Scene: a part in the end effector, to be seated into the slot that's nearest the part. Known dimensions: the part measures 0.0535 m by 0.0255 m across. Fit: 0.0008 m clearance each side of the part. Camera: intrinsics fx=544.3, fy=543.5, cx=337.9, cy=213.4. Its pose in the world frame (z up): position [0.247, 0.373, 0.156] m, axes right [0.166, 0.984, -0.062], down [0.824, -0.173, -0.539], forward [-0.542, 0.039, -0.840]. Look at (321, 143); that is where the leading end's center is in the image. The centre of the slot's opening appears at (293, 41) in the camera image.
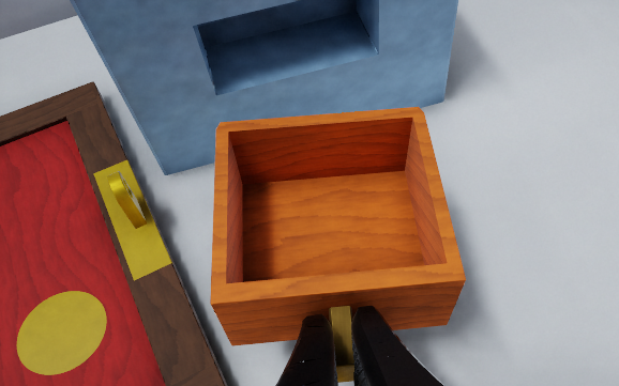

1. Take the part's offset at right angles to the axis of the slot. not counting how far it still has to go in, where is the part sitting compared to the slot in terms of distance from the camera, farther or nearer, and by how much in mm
farther, 5 mm
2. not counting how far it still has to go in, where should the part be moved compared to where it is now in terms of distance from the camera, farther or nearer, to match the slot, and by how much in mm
nearer, 5 mm
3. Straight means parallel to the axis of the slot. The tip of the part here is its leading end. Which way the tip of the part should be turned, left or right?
It should be turned to the left.
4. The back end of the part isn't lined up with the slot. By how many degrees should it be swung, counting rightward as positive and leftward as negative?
+11°
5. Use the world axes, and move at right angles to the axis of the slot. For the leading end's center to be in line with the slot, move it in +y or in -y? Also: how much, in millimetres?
+y, 2 mm
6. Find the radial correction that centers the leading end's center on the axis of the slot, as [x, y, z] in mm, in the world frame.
[-0.3, 2.0, 5.7]
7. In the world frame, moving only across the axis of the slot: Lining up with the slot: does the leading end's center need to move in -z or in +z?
+z
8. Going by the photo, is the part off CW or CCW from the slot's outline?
It's off 3° CW.
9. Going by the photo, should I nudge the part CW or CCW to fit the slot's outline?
Nudge it 3° CCW.
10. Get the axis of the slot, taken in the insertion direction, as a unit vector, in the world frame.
[-0.99, -0.12, 0.00]
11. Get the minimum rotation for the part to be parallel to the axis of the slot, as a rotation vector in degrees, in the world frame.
[0, 0, 11]
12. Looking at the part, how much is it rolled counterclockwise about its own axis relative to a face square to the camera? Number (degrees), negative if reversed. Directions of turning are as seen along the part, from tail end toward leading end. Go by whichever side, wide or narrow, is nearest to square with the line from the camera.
-2
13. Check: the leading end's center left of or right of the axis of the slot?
Left
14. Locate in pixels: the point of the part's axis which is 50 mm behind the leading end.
(339, 310)
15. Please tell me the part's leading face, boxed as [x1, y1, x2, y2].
[217, 104, 420, 178]
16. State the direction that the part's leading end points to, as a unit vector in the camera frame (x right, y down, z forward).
[-0.10, -0.83, 0.54]
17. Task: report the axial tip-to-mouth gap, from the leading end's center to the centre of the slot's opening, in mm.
37 mm
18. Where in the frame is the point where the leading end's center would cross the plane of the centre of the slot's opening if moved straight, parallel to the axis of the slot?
(289, 57)
